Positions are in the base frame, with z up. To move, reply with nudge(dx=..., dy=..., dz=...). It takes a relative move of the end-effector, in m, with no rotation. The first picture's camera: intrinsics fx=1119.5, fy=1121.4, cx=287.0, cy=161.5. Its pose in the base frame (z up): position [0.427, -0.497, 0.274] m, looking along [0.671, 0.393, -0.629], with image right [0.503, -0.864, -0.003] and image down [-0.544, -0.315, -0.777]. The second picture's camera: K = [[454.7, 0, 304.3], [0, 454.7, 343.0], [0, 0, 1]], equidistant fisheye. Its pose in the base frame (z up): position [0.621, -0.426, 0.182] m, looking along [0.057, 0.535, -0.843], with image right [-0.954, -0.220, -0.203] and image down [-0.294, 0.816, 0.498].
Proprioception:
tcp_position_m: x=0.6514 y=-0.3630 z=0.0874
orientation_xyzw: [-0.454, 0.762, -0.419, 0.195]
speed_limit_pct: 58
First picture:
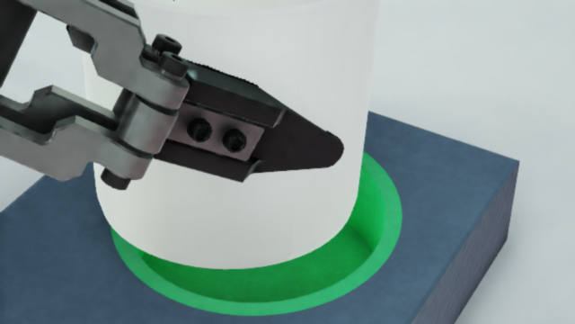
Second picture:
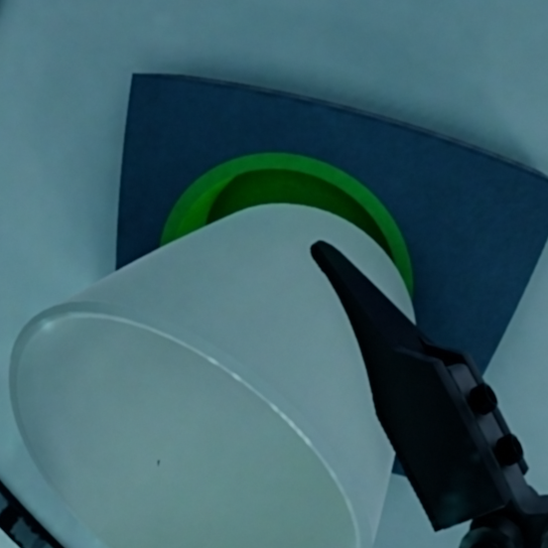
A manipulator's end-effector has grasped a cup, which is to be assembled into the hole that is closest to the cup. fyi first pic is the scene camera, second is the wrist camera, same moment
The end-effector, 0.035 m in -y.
nudge(dx=0.0000, dy=-0.0350, dz=0.0000)
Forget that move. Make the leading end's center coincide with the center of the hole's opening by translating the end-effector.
nudge(dx=0.0097, dy=-0.0037, dz=-0.0115)
